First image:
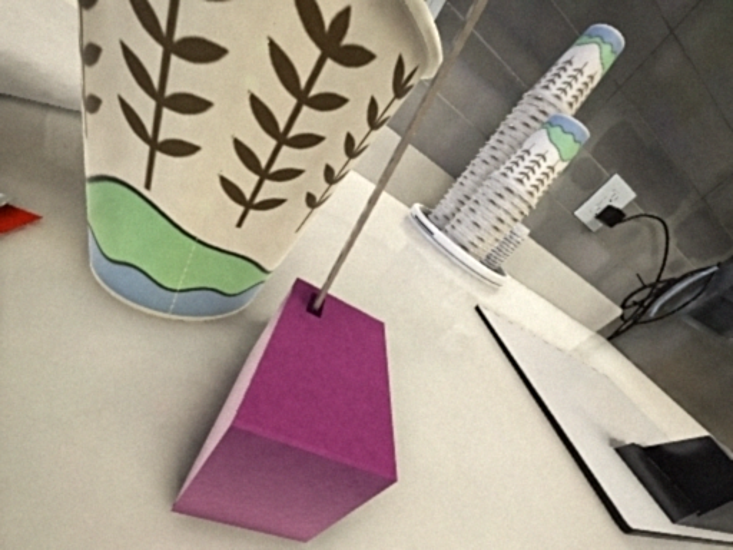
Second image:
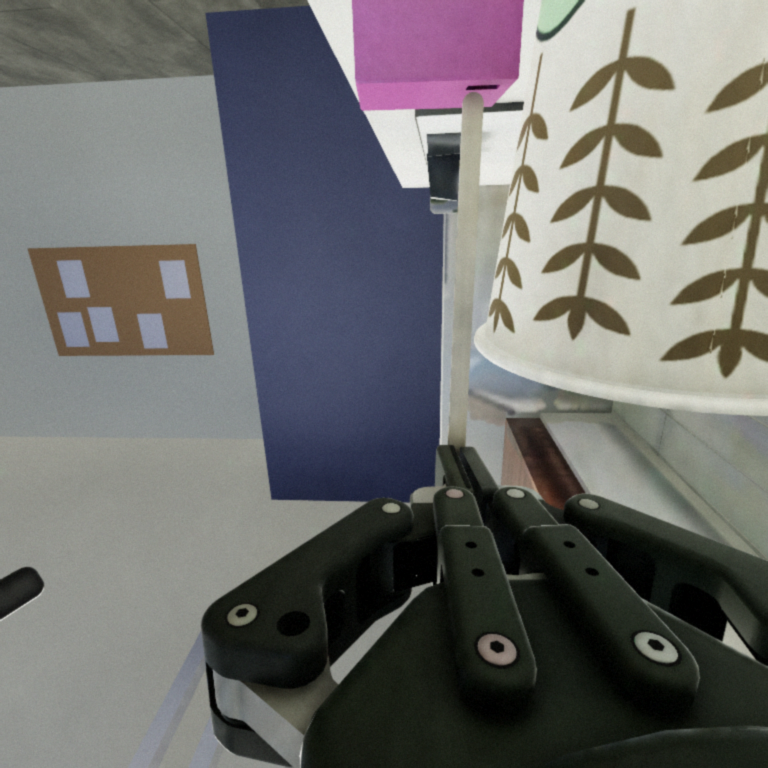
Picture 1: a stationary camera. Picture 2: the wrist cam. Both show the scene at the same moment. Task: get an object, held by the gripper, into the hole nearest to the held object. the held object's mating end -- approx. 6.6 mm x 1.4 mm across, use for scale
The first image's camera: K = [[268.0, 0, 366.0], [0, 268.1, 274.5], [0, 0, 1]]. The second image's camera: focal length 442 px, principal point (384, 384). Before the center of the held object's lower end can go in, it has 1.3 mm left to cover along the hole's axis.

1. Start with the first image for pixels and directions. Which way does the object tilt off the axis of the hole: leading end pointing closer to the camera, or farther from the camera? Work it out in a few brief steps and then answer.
If it were straight, the object would be seen about 54° from end-on
It's seen about 51° from end-on
Its rear end leans 54 - 51 = 3° closer to the camera, so its leading end points farther from the camera
=> Farther
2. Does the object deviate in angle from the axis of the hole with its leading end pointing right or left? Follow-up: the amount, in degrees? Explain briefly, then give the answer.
Leading end at (315, 306)
50 mm back along its center line: (408, 135)
If it were straight, that would be at (426, 148)
The difference has a component of 22.2 px left
At about 4.87 px/mm, that's 22.2 / 4.87 = 4.6 mm
Its rear end leans asin(4.6 / 50) = 5° that way, so its leading end points right
=> Right, 5°
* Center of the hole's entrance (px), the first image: (316, 304)
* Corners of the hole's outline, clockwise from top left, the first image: (311, 291), (325, 298), (320, 318), (305, 311)
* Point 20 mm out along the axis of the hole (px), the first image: (350, 254)
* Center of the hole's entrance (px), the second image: (482, 87)
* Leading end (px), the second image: (473, 92)
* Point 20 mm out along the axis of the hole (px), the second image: (479, 158)
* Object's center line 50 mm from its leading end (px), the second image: (465, 258)
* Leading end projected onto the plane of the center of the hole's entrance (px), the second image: (473, 87)
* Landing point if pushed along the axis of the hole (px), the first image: (313, 309)
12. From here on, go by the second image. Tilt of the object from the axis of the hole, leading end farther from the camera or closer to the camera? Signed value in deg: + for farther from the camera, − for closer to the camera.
6
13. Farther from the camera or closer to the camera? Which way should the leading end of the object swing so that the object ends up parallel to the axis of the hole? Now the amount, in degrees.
Closer, 6°
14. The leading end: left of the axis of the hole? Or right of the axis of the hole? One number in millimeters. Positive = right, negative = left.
-2.8
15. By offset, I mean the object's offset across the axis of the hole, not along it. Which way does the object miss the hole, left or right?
left
